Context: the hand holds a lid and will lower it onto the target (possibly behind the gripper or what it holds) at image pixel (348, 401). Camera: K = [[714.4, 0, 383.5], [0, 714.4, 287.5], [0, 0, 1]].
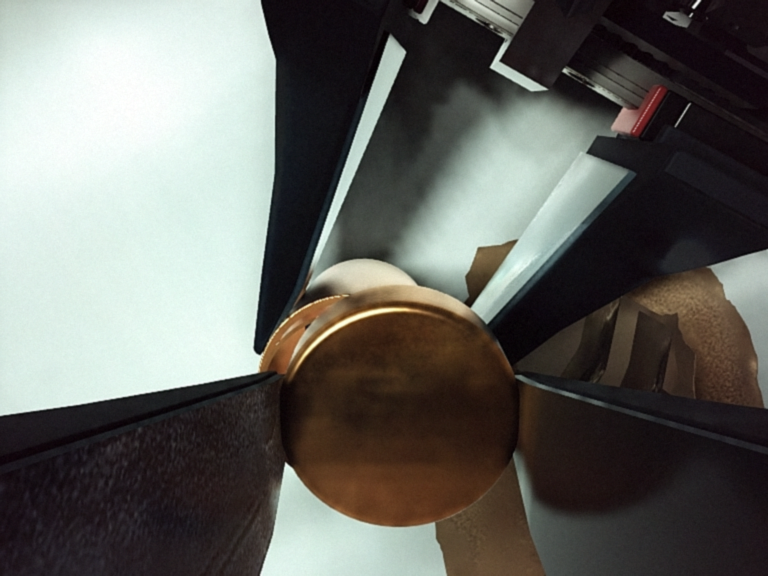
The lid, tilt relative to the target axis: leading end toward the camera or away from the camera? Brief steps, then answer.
Leading end at (398, 392)
10 mm back along its center line: (399, 420)
If it were straight, that would be at (398, 414)
The difference has a component of 6.0 px away from the camera
At about 7.07 px/mm, that's 6.0 / 7.07 = 0.8 mm
Its tail end leans asin(0.8 / 10) = 5° that way, so its leading end points toward the camera
Answer: toward
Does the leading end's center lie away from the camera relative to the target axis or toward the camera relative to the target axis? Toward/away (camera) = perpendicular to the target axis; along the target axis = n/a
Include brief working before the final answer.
Leading end at (398, 392), target at (348, 401)
Gap along the axis ≈ 10.8 mm
Pushed straight on, it lands at (397, 372)
Its miss has a component of 33.6 px toward the camera
Scale that way ≈ 5.85 px/mm
Offset = 33.6 / 5.85 = 5.7 mm
Answer: toward
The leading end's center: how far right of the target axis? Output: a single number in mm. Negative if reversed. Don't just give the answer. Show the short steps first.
Leading end at (398, 392), target at (348, 401)
Gap along the axis ≈ 10.8 mm
Pushed straight on, it lands at (397, 372)
Its miss has a component of 46.0 px right
Scale that way ≈ 6.06 px/mm
Offset = 46.0 / 6.06 = 7.6 mm
Answer: 7.6
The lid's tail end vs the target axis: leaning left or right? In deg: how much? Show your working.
Leading end at (398, 392)
10 mm back along its center line: (399, 420)
If it were straight, that would be at (398, 414)
The difference has a component of 1.6 px right
At about 7.37 px/mm, that's 1.6 / 7.37 = 0.2 mm
Its tail end leans asin(0.2 / 10) = 1° that way, so its leading end points left
Answer: right, 1 deg
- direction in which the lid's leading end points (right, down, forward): [0.00, -0.24, 0.97]
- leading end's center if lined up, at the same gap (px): (344, 423)
